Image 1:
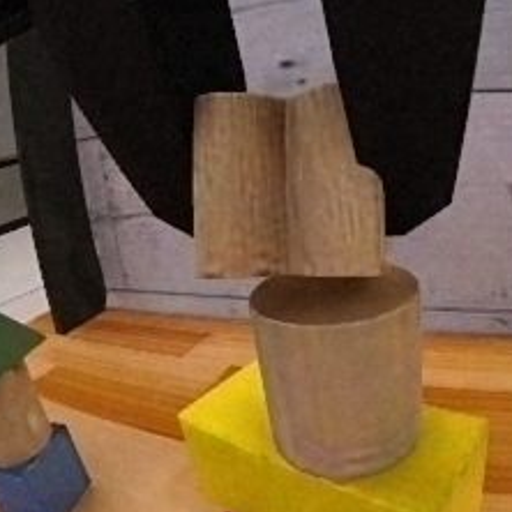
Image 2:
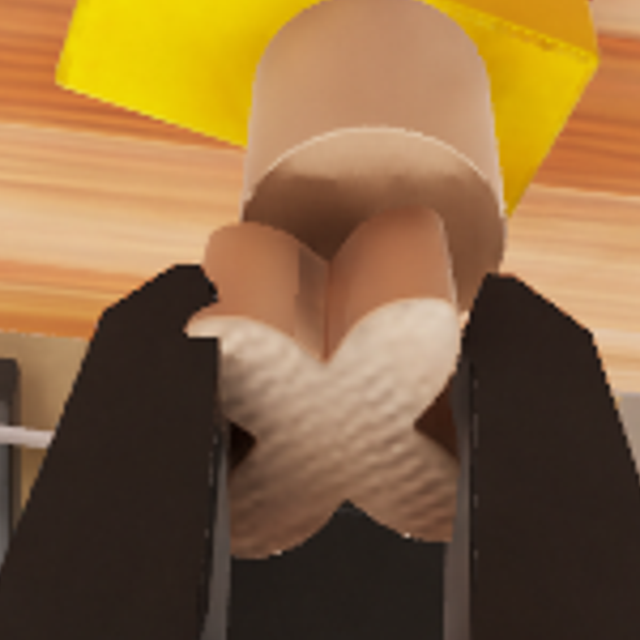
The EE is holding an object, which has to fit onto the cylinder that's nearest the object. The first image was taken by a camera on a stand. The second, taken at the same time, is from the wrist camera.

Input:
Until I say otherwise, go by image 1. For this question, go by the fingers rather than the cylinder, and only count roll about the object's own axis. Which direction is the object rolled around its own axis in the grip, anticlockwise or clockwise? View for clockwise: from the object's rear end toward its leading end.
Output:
anticlockwise
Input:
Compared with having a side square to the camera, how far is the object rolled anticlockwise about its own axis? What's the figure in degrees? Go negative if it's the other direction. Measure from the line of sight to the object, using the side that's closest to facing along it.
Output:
-9
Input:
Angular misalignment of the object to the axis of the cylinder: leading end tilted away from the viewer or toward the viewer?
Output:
toward
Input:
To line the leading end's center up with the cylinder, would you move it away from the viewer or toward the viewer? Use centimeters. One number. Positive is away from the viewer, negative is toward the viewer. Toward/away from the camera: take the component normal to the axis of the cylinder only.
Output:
0.59
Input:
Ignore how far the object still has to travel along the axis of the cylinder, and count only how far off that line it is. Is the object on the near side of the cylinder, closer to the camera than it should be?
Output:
Yes
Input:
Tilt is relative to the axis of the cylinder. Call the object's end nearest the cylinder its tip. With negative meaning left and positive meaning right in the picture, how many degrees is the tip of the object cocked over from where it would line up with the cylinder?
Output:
-5°
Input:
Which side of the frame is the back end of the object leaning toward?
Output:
Right
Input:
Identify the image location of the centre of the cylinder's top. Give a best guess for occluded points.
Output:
(333, 287)
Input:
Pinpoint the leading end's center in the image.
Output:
(298, 271)
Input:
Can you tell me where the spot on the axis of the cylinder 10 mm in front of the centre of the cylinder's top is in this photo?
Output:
(328, 228)
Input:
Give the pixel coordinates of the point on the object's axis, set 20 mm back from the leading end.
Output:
(295, 139)
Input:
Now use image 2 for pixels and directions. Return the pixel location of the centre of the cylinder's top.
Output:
(372, 243)
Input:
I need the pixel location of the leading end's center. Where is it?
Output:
(339, 326)
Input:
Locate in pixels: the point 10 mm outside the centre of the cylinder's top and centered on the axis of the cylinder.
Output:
(373, 302)
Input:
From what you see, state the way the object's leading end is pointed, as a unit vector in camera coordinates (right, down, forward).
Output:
[-0.01, -0.39, 0.92]
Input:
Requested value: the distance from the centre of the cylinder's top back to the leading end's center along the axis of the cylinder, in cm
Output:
0.53 cm
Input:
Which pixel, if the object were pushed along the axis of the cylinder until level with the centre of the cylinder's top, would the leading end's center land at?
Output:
(340, 294)
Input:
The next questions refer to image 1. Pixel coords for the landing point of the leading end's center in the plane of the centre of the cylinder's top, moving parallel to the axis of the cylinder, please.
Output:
(302, 304)
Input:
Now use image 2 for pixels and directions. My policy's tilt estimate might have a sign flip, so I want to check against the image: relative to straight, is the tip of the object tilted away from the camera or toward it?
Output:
The tip is tilted away from the camera.
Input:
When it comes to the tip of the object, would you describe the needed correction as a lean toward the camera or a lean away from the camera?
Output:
Toward
